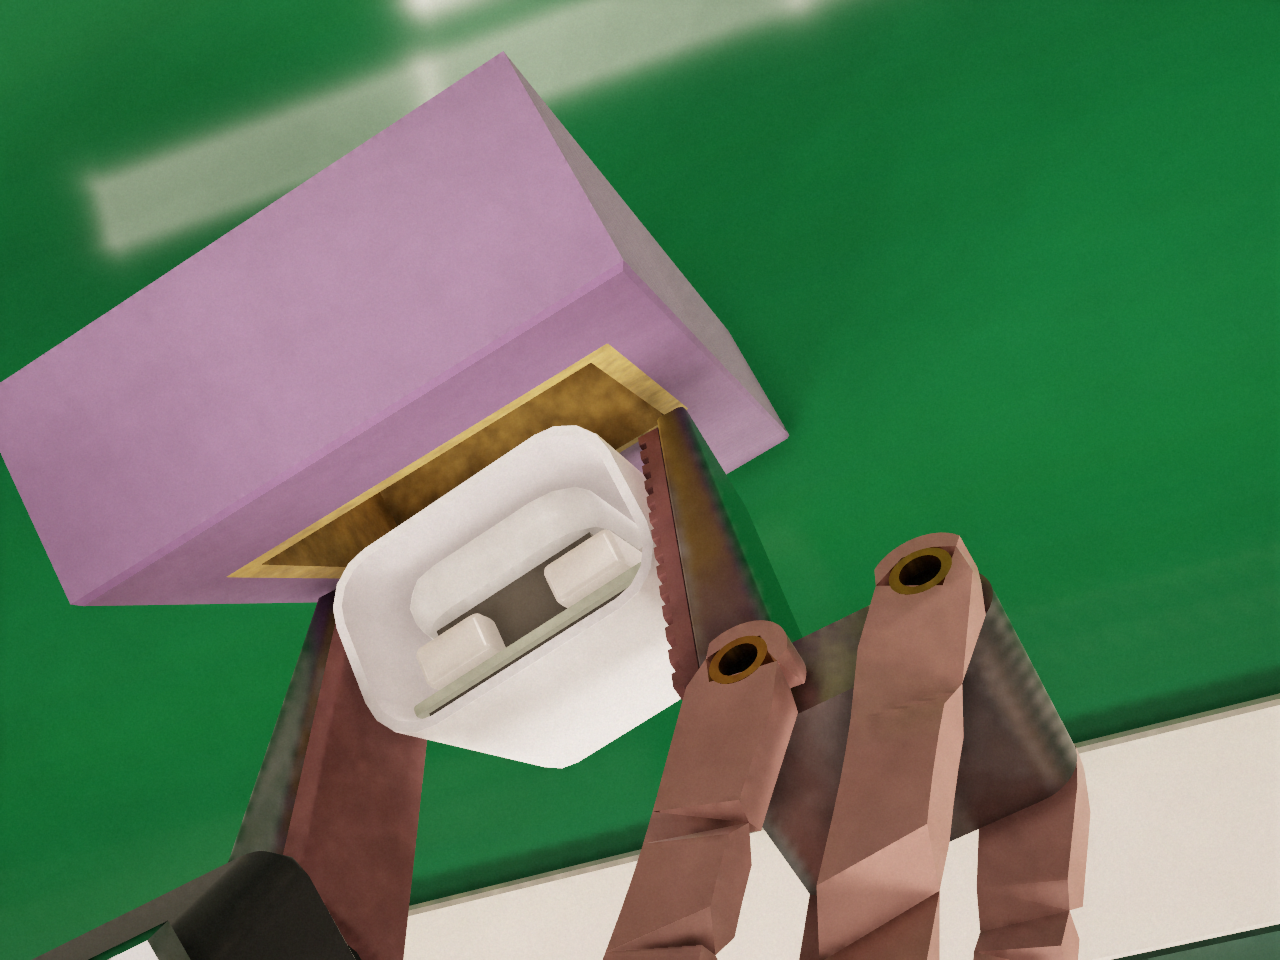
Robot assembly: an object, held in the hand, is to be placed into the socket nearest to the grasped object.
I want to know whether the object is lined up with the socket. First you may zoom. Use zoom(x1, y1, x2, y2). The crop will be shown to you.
zoom(160, 210, 880, 930)
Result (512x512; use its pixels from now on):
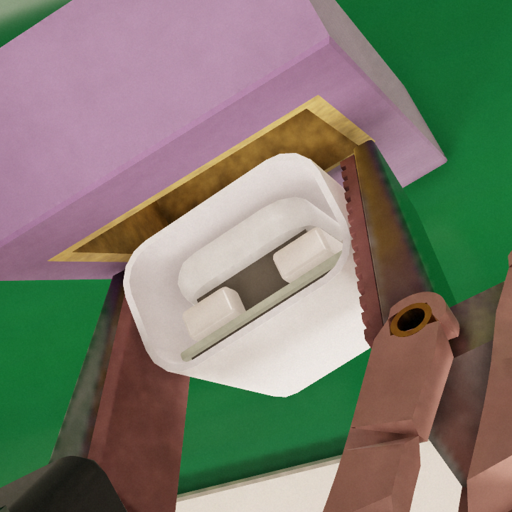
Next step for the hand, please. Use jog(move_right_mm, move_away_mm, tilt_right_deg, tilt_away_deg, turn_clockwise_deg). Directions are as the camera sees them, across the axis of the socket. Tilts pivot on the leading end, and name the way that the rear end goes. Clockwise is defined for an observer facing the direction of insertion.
jog(-0.7, -12.4, 2, 16, 2)
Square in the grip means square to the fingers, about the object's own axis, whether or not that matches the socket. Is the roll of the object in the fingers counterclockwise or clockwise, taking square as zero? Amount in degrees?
1° counterclockwise
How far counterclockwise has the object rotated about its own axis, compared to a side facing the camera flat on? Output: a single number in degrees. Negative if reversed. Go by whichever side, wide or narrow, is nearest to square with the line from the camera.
+17
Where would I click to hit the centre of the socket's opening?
(234, 193)
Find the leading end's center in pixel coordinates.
(258, 232)
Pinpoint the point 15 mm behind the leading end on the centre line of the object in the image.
(287, 292)
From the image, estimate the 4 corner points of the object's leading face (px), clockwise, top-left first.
(126, 252), (284, 146), (369, 215), (238, 300)
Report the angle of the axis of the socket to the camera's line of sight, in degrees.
77
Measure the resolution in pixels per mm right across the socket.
5.1
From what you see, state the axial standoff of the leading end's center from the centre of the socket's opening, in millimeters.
6.9
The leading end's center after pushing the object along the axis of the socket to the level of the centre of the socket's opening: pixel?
(243, 203)
